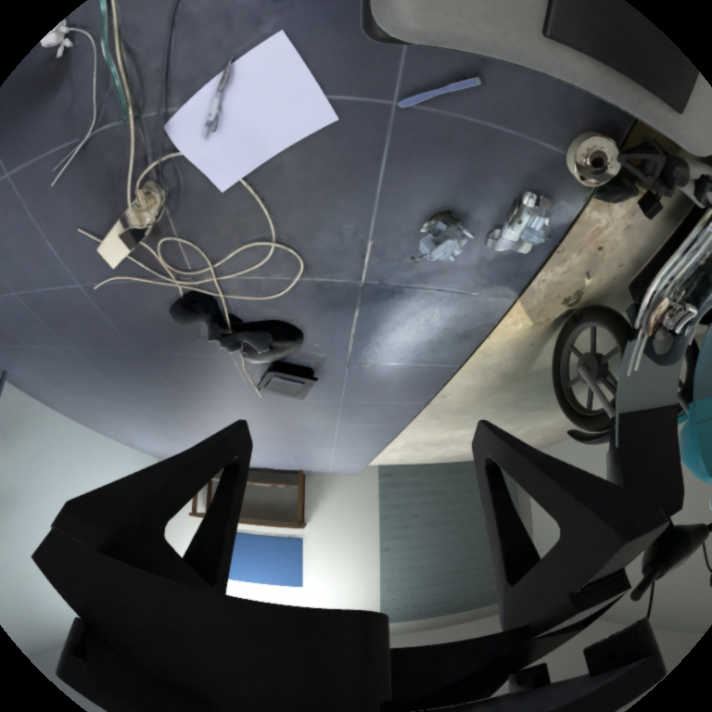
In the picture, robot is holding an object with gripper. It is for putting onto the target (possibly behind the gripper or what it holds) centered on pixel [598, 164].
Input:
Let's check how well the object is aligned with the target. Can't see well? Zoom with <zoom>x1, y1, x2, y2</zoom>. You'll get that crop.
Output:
<zoom>500, 60, 650, 210</zoom>
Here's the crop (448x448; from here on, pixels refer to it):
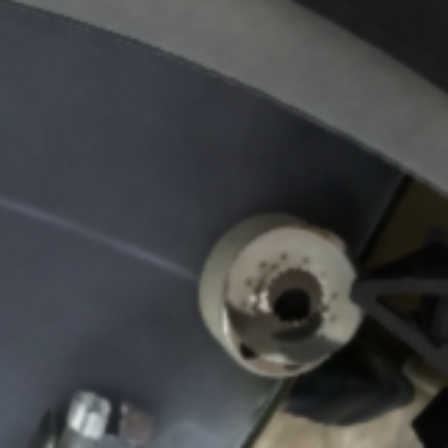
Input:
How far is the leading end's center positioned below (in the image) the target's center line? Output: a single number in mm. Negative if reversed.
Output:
-8.6
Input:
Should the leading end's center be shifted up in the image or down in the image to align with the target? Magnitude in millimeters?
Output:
down, 8.6 mm
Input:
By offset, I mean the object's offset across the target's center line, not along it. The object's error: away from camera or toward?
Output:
Toward the camera.
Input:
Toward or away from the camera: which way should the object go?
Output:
Away from the camera
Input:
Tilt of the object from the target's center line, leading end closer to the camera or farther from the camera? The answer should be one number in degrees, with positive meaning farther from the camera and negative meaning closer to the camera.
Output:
+9
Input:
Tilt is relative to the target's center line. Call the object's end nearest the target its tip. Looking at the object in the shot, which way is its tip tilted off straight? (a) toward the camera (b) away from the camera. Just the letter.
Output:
b
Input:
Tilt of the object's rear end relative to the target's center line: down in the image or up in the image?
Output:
down
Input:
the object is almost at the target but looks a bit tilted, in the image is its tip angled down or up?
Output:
its tip is angled up.
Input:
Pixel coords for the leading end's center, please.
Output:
(296, 295)
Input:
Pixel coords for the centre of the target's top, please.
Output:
(293, 310)
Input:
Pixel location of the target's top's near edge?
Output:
(245, 266)
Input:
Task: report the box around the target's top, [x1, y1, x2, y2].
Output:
[225, 237, 356, 377]
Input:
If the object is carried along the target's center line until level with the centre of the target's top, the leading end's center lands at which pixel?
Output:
(272, 272)
